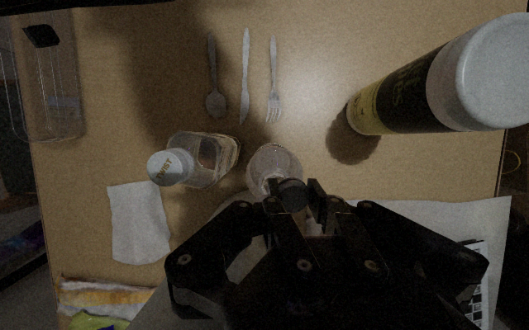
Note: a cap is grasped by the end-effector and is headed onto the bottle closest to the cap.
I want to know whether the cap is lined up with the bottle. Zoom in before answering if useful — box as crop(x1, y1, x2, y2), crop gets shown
crop(210, 130, 320, 240)
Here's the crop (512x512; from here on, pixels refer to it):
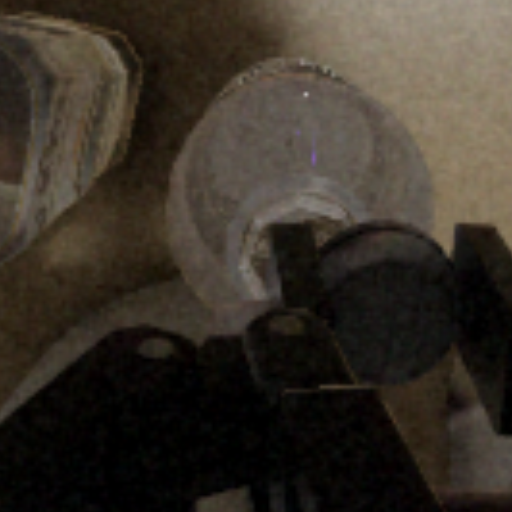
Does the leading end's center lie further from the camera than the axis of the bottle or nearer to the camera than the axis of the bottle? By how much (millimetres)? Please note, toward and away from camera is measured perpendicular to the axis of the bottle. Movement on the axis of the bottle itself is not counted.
8.4 mm further
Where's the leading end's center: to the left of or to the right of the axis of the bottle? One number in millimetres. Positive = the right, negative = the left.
11.9
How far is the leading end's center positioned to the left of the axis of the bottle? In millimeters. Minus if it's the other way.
-11.9
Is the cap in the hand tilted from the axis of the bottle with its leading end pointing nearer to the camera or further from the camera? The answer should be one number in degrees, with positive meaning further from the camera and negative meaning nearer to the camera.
-11
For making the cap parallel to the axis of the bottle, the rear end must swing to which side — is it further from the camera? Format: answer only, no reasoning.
No
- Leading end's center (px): (378, 294)
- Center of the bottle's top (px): (303, 263)
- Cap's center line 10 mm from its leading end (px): (387, 320)
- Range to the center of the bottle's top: 17.8 cm
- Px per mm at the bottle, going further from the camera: 5.1
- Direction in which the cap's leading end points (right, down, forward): [-0.04, -0.31, 0.95]
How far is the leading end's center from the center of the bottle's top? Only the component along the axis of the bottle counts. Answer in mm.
Hard to tell from nearly end-on: probably 0 to 10 mm. A look from the side would settle it.
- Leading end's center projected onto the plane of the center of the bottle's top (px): (375, 287)
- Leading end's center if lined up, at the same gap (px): (304, 270)
